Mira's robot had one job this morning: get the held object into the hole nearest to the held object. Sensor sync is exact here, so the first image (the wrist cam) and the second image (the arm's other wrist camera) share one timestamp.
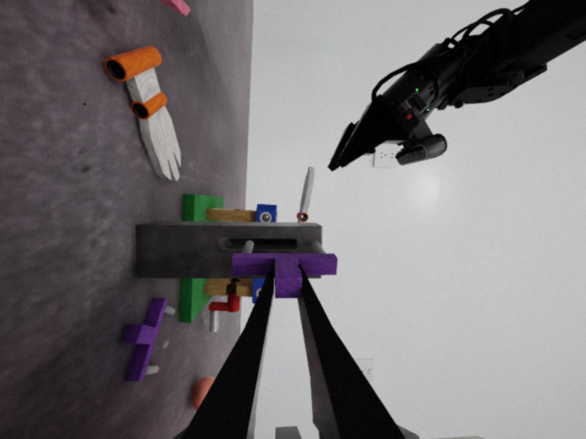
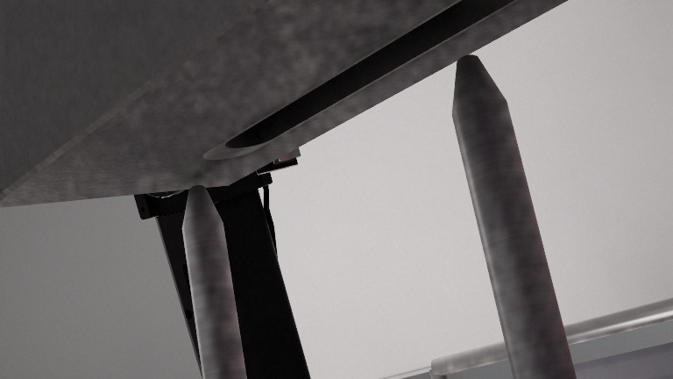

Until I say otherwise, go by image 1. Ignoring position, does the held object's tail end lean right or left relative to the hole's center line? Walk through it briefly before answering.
Leading end at (282, 241)
50 mm back along its center line: (285, 265)
If it were straight, that would be at (282, 254)
The difference has a component of 3.4 px right
At about 1.52 px/mm, that's 3.4 / 1.52 = 2.2 mm
Its tail end leans asin(2.2 / 50) = 3° that way, so its leading end points left
Answer: right
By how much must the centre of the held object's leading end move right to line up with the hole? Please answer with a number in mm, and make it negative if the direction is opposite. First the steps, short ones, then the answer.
Leading end at (282, 241), hole at (261, 243)
Gap along the axis ≈ 2.9 mm
Pushed straight in, it lands at (282, 241)
Its miss has a component of 21.4 px right
Scale that way ≈ 1.12 px/mm
Offset = 21.4 / 1.12 = 19.1 mm
Answer: -19.1
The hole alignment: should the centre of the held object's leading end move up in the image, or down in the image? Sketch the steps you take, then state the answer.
Leading end at (282, 241), hole at (261, 243)
Gap along the axis ≈ 2.9 mm
Pushed straight in, it lands at (282, 241)
Its miss has a component of 2.4 px up in the image
Scale that way ≈ 1.11 px/mm
Offset = 2.4 / 1.11 = 2.2 mm
Answer: down
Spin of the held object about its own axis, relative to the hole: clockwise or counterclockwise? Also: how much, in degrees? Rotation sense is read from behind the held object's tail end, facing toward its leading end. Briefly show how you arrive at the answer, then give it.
Across its leading end, its midline runs from (248, 241) to (316, 242)
Matched to the hole, that would run from (248, 242) to (316, 241)
So it's rolled about 1° clockwise
Answer: clockwise, 1 degree
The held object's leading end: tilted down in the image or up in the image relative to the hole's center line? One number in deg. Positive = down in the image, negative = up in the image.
-8
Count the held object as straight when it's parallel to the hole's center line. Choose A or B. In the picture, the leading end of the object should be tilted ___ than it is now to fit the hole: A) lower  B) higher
A
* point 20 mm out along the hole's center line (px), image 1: (258, 248)
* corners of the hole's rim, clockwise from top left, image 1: (224, 238), (298, 238), (297, 249), (224, 248)
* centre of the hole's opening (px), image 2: (391, 57)
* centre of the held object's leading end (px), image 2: (311, 132)
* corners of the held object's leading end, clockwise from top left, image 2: (182, 189), (471, 49), (485, 55), (198, 190)
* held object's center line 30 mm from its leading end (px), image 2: (348, 331)
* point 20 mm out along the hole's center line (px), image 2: (441, 198)
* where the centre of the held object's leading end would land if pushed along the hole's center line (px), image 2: (305, 114)
